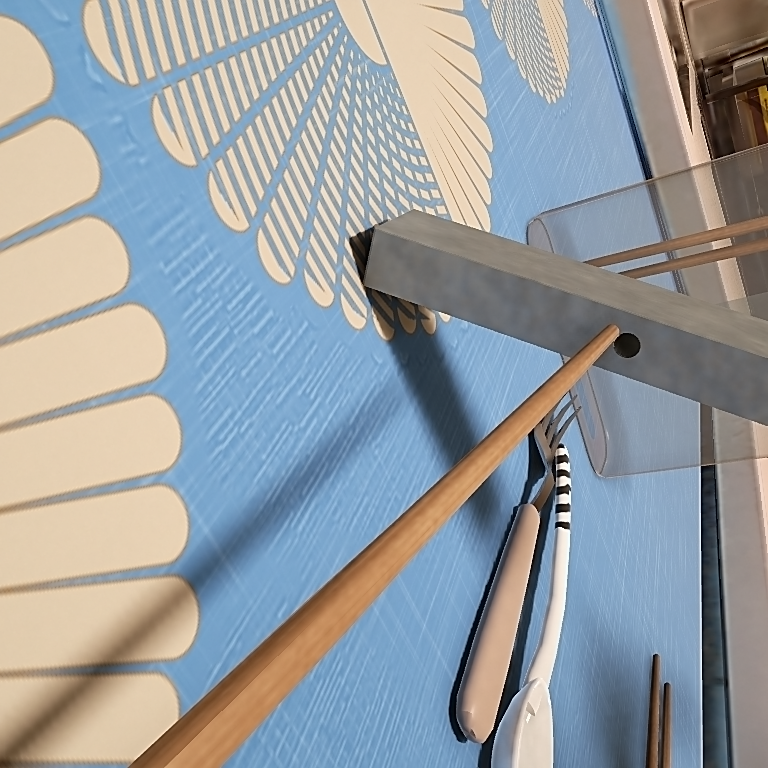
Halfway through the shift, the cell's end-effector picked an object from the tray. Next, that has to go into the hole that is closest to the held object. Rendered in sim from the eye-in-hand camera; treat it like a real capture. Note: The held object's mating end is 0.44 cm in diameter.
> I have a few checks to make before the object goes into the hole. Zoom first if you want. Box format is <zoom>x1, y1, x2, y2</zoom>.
<zoom>570, 270, 680, 380</zoom>
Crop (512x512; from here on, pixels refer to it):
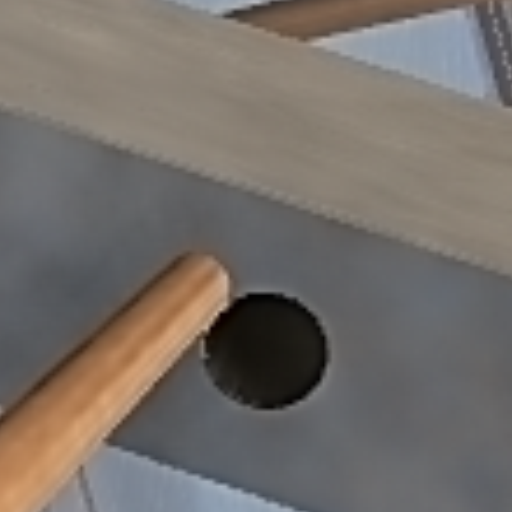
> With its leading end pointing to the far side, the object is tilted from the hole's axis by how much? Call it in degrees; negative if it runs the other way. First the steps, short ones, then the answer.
Leading end at (201, 279)
20 mm back along its center line: (71, 409)
If it were straight, that would be at (147, 396)
The difference has a component of 42.8 px to the far side
At about 19.0 px/mm, that's 42.8 / 19.0 = 2.3 mm
Its back end leans asin(2.3 / 20) = 7° that way, so its leading end points to the near side
So: -7
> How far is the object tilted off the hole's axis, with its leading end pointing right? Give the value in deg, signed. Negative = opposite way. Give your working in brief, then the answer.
Leading end at (201, 279)
20 mm back along its center line: (71, 409)
If it were straight, that would be at (147, 396)
The difference has a component of 66.0 px left
At about 20.61 px/mm, that's 66.0 / 20.61 = 3.2 mm
Its back end leans asin(3.2 / 20) = 9° that way, so its leading end points right
So: 9
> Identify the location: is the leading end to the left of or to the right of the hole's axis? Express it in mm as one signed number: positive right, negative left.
-4.6
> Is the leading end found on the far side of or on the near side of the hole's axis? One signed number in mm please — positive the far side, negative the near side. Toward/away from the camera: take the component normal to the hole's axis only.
-4.0
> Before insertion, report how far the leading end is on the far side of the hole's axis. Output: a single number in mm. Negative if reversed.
-4.0
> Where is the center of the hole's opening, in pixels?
(264, 351)
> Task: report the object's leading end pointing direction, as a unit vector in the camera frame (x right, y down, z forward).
[0.54, -0.38, 0.76]
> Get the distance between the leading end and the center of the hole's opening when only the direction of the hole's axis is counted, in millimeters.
4.2
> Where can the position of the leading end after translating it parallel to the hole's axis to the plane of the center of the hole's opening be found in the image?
(211, 256)
